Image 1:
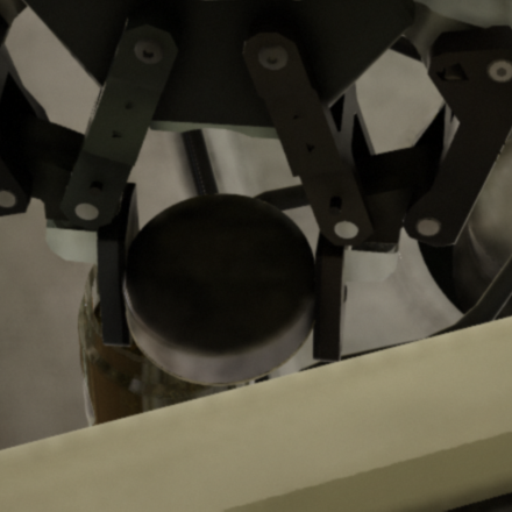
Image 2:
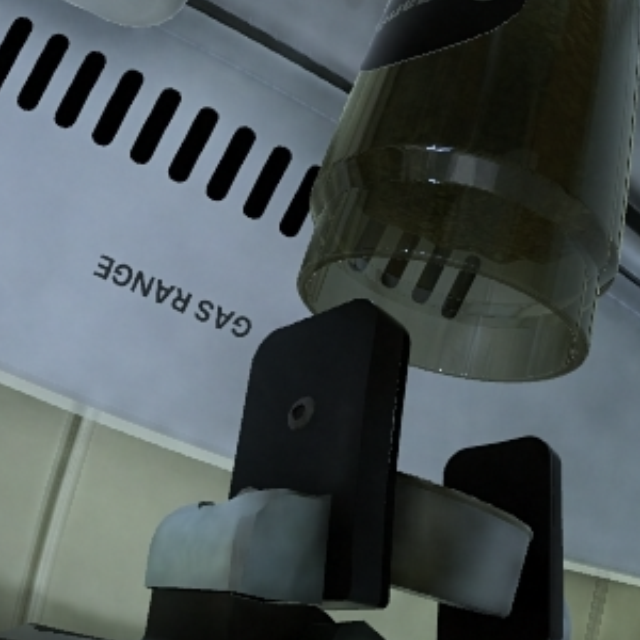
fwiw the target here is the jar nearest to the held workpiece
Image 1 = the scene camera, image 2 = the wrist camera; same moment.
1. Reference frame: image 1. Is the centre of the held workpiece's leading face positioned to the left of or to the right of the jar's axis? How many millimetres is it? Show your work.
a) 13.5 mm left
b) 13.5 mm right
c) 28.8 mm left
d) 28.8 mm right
Leading end at (222, 302), jar at (165, 294)
Gap along the axis ≈ 21.1 mm
Pushed straight on, it lands at (222, 346)
Its miss has a component of 55.4 px right
Scale that way ≈ 4.09 px/mm
Offset = 55.4 / 4.09 = 13.5 mm
=> b

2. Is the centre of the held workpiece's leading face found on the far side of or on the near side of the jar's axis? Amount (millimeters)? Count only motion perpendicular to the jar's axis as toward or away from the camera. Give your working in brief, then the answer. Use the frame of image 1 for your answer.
Image 1: leading end at (222, 302), jar at (165, 294)
Image 2: leading end at (391, 496), jar at (439, 328)
Let g be the gap along the axis, d the offset away from image 1's camera, and s the offset to the right in image 1
s ≈ 13.6 mm
In image 1 it looks -2.6 mm out along the axis: 0.51 g + 0.86 d - 0.02 s = -2.6
In image 2 it looks 27.0 mm out along the axis: 0.93 g - 0.26 d + 0.24 s = 27.0
Solving: g = 21.2 mm, d = -15.3 mm
=> Near side, 15.3 mm

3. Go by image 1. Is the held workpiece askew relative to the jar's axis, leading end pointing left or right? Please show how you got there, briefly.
Leading end at (222, 302)
10 mm back along its center line: (219, 280)
If it were straight, that would be at (222, 280)
The difference has a component of 2.9 px left
At about 4.31 px/mm, that's 2.9 / 4.31 = 0.7 mm
Its tail end leans asin(0.7 / 10) = 4° that way, so its leading end points right
=> Right

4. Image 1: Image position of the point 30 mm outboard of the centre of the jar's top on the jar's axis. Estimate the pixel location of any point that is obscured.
(162, 228)

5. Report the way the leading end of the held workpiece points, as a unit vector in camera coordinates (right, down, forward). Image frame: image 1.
[0.01, 0.56, 0.83]

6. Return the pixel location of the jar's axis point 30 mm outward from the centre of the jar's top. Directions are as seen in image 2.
(381, 550)

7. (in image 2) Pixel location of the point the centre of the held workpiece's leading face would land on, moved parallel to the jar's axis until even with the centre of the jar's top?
(424, 371)

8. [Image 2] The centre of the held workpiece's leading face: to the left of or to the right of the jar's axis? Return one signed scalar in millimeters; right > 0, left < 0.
-0.6
